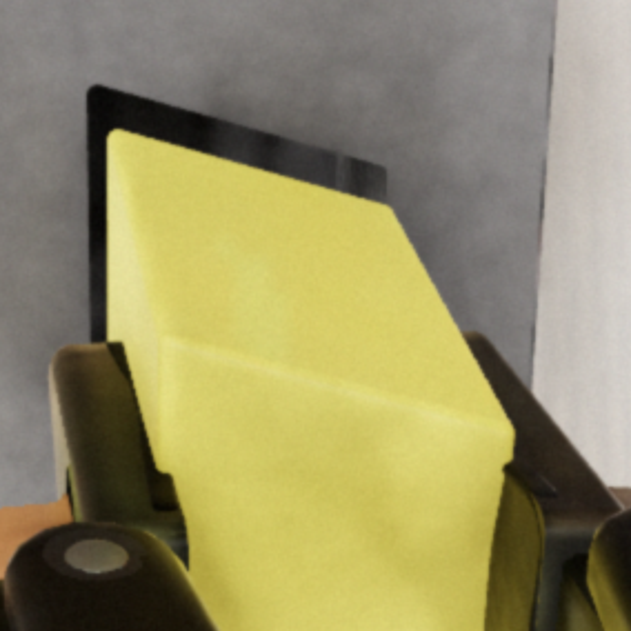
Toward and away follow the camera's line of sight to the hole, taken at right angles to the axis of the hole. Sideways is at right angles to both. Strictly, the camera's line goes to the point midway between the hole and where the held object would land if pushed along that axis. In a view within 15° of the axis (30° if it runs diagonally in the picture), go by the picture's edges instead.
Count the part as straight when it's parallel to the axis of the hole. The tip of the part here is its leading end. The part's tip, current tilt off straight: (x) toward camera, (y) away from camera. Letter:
x

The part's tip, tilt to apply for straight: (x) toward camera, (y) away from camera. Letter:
y

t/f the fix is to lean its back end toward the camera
true
